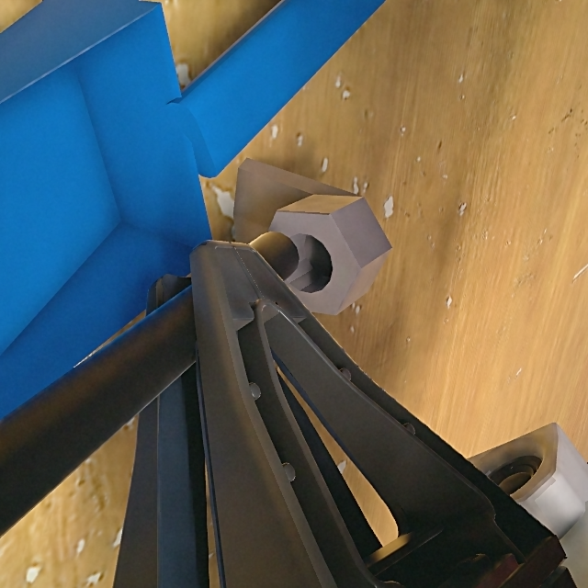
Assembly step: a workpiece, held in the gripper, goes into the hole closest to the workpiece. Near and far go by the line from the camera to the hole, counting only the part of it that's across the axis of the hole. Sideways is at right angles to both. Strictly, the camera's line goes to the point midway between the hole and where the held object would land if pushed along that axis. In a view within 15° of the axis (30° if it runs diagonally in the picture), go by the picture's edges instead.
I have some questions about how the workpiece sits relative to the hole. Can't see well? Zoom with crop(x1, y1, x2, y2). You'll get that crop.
crop(200, 140, 410, 350)
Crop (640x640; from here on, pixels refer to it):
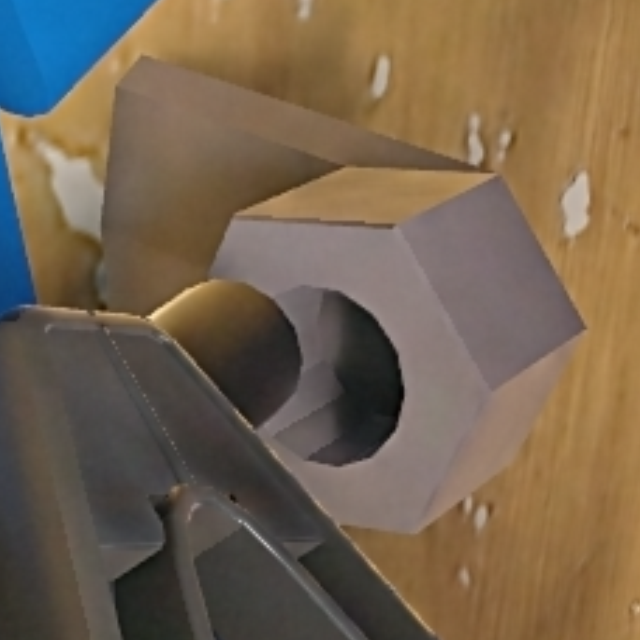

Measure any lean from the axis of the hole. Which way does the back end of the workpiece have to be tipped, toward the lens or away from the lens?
Away from the lens

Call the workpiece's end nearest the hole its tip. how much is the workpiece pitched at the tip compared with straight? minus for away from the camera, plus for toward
-6°

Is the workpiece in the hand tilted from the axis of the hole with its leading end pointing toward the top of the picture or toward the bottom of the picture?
up

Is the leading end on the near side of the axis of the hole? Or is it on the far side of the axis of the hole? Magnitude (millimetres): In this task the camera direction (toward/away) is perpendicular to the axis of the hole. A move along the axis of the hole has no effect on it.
4 mm to the near side

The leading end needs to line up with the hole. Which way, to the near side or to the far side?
far side
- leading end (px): (238, 346)
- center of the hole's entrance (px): (320, 377)
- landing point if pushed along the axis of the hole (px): (323, 302)
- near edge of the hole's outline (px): (391, 339)
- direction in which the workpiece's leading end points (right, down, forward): [0.38, -0.37, 0.85]
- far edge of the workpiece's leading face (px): (182, 378)
